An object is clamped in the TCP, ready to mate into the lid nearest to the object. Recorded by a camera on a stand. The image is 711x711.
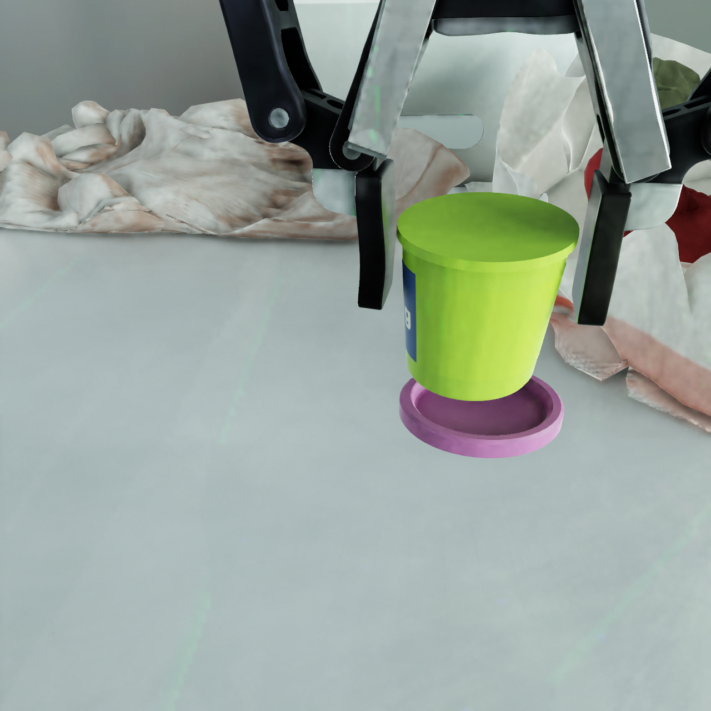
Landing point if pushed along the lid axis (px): (466, 402)
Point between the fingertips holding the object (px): (479, 313)
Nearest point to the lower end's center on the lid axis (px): (483, 361)
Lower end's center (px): (469, 366)
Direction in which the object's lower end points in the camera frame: [0.03, 0.82, 0.57]

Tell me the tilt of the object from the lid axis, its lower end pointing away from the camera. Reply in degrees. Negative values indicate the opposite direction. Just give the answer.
6.3

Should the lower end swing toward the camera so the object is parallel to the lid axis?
Yes
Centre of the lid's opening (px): (480, 397)

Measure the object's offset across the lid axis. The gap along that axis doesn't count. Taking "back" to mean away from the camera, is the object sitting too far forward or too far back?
too far forward

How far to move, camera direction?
3.8 mm away from the camera.

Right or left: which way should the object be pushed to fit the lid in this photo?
It should be pushed to the right.

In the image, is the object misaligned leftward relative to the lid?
Yes
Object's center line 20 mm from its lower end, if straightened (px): (473, 305)
